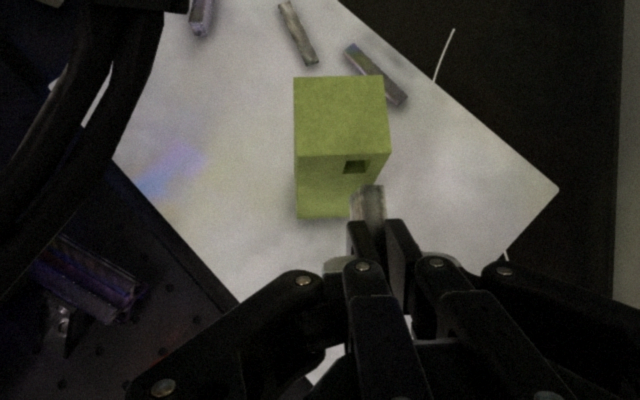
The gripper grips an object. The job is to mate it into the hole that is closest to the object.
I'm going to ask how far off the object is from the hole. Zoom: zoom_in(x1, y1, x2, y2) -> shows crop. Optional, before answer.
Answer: zoom_in(300, 140, 410, 250)
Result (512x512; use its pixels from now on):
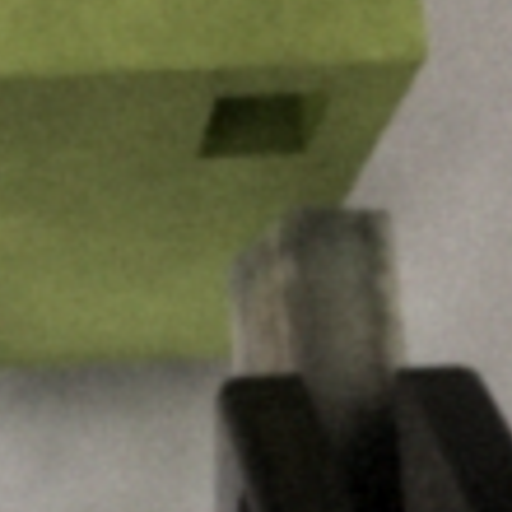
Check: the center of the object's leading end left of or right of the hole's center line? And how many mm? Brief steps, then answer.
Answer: Leading end at x=306, y=235, hole at x=262, y=126
Gap along the axis ≈ 10.0 mm
Pushed straight in, it lands at x=295, y=134
Its miss has a component of 32.3 px right
Scale that way ≈ 10.68 px/mm
Offset = 32.3 / 10.68 = 3.0 mm
So: right, 3.0 mm
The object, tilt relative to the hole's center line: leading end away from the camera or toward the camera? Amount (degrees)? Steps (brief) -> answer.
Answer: If it were straight, the object would be seen about 73° from end-on
It's seen about 68° from end-on
Its back end leans 73 - 68 = 5° toward the camera, so its leading end points away from the camera
So: away, 5°
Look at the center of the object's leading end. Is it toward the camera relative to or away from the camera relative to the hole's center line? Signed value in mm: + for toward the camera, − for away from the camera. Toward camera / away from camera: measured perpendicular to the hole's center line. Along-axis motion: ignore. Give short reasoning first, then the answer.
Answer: Leading end at x=306, y=235, hole at x=262, y=126
Gap along the axis ≈ 10.0 mm
Pushed straight in, it lands at x=295, y=134
Its miss has a component of 11.5 px away from the camera
Scale that way ≈ 3.6 px/mm
Offset = 11.5 / 3.6 = 3.2 mm
So: -3.2
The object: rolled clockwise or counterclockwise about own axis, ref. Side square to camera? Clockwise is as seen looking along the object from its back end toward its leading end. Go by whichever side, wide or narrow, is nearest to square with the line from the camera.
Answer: clockwise
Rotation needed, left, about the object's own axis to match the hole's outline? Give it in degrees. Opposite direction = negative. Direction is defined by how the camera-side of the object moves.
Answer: 15
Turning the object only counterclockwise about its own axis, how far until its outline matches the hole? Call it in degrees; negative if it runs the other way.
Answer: 15
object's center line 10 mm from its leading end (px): x=315, y=336
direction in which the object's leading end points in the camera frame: [-0.05, -0.93, 0.35]
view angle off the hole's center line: 70°
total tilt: 5°
